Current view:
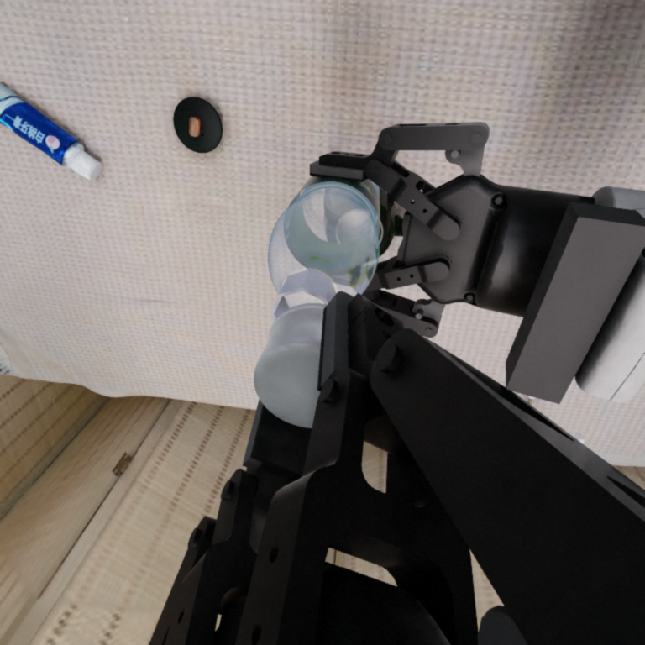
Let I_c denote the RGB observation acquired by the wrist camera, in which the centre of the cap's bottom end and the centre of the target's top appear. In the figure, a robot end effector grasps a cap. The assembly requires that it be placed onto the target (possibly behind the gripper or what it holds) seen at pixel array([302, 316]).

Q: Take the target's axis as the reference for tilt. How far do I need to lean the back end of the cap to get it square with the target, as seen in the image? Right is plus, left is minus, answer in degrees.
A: 2°
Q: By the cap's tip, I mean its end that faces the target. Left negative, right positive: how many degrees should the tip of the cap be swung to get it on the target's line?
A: -2°
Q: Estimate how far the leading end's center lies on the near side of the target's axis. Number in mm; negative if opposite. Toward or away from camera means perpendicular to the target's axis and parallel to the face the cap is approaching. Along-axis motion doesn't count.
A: 10.9
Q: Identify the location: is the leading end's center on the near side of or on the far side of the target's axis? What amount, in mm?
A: near side, 10.9 mm
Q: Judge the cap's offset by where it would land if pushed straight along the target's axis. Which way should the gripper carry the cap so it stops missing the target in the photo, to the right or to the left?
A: It should carry it to the left.
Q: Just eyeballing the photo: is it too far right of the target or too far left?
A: It's too far right.
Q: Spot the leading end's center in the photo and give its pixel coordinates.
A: (318, 347)
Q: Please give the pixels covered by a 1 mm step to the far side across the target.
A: 2.0
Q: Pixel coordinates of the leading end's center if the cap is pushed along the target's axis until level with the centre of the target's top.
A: (329, 301)
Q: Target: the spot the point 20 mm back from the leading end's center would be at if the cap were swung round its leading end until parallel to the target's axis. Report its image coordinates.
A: (309, 387)
